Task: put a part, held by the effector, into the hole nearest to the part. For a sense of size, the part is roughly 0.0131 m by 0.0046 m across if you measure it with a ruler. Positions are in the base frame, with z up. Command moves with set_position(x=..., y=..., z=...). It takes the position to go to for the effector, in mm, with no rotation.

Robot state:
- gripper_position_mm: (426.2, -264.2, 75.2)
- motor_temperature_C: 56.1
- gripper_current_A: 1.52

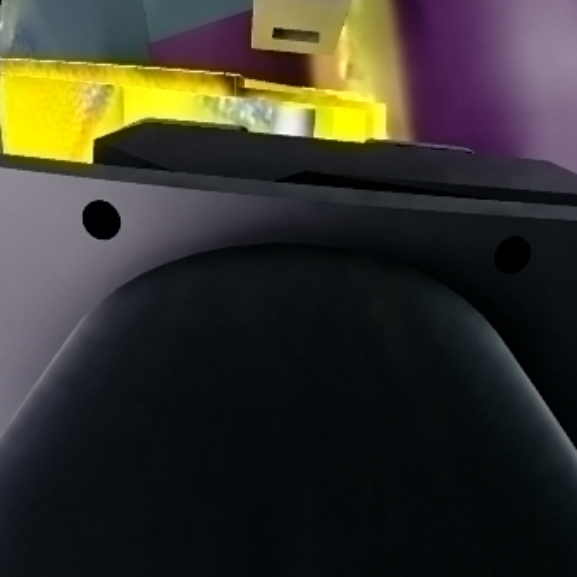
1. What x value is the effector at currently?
426.2 mm
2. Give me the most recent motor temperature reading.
56.1 C
